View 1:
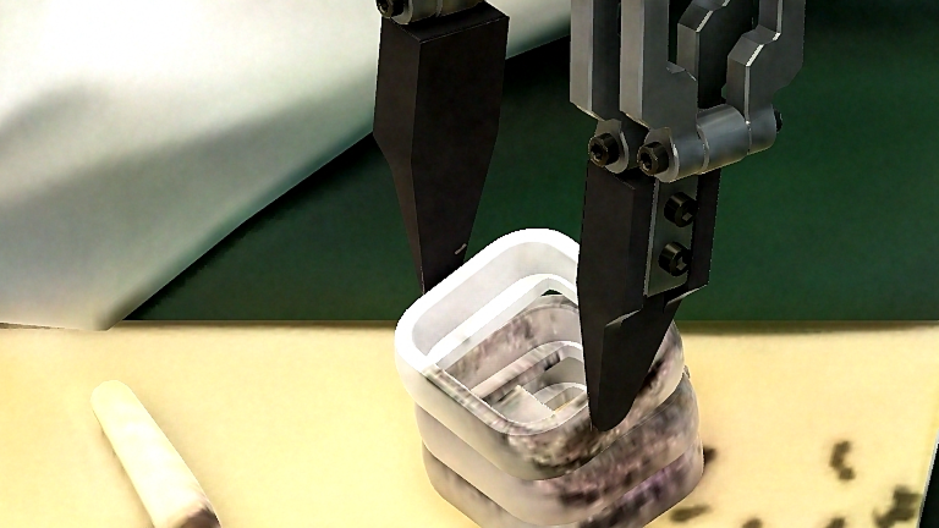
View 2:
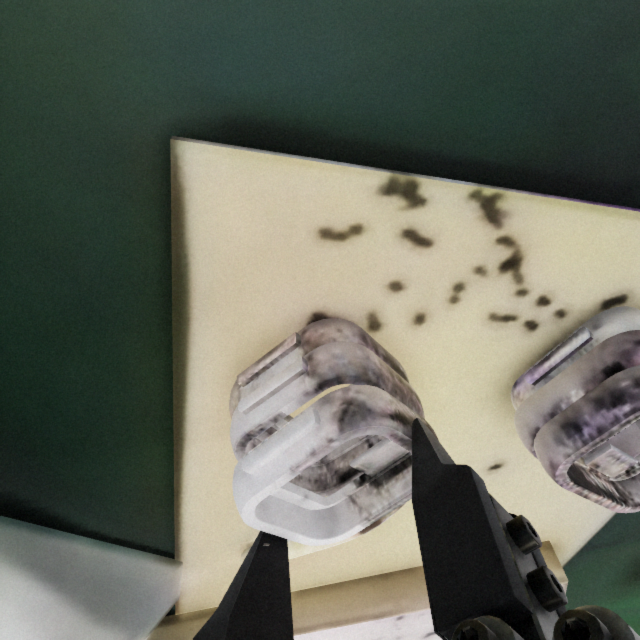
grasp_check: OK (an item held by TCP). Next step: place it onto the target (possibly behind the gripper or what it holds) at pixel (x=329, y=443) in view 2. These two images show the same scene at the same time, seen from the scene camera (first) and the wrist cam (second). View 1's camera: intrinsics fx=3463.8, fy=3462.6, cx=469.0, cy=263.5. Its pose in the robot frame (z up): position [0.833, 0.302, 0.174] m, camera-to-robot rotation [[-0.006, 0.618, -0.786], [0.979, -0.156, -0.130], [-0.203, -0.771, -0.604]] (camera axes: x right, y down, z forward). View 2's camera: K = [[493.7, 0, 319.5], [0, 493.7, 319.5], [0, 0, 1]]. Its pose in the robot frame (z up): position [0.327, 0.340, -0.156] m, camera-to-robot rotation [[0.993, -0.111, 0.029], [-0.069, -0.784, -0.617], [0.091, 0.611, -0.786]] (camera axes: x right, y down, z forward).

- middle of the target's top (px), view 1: (548, 382)
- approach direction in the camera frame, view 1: [0.20, 0.77, 0.60]

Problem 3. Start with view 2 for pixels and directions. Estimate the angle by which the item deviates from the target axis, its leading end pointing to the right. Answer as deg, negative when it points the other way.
-7

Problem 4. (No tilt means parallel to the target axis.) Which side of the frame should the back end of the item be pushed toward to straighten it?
Left
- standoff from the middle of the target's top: 4 mm
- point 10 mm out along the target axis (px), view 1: (538, 342)
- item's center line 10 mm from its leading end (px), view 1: (531, 334)
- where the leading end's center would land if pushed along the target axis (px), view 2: (332, 443)

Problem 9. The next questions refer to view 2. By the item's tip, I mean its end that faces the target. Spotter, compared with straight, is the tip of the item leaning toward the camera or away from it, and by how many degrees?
Toward the camera, 3°
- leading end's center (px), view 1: (543, 370)
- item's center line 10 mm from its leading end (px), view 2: (343, 487)
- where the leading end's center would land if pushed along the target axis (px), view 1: (547, 385)
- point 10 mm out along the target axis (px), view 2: (333, 474)

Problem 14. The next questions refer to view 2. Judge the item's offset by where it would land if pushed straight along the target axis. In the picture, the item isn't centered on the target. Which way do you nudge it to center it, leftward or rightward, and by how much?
Leftward, 1 mm

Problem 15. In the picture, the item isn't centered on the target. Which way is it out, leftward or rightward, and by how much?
Rightward, 1 mm
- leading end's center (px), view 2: (334, 454)
